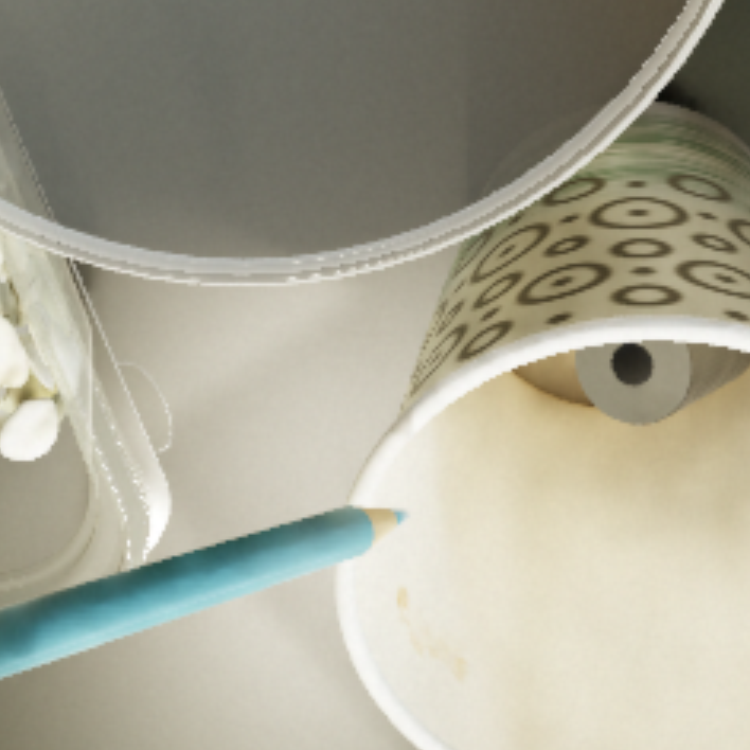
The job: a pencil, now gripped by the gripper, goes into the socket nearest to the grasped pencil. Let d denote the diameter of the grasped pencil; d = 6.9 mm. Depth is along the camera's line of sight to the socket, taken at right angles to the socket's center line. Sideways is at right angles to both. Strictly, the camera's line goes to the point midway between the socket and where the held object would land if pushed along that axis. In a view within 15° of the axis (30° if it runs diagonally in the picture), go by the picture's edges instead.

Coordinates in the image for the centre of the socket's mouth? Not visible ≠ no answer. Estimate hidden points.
(632, 364)
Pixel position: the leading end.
(406, 514)
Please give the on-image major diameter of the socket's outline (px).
45 px
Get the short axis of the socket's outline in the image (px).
40 px
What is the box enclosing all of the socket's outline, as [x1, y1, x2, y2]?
[611, 342, 653, 386]
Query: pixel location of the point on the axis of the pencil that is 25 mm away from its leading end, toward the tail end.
(307, 545)
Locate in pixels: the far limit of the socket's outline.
(614, 373)
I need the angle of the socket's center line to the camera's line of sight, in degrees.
27°
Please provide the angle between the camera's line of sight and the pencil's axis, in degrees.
32°
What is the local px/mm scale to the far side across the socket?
5.4
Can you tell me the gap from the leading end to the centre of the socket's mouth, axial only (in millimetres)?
78.4 mm
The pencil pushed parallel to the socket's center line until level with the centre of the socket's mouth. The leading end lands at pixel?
(642, 391)
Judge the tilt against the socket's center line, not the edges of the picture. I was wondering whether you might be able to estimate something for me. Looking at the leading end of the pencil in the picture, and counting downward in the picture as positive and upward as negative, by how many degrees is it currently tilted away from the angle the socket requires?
+5°
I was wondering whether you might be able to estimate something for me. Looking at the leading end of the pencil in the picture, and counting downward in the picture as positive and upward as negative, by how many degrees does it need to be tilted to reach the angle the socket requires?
-5°
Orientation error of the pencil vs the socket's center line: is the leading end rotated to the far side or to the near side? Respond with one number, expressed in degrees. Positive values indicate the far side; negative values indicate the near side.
+4
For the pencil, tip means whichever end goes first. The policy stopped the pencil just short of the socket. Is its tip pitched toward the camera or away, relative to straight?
Its tip is pitched away from the camera.
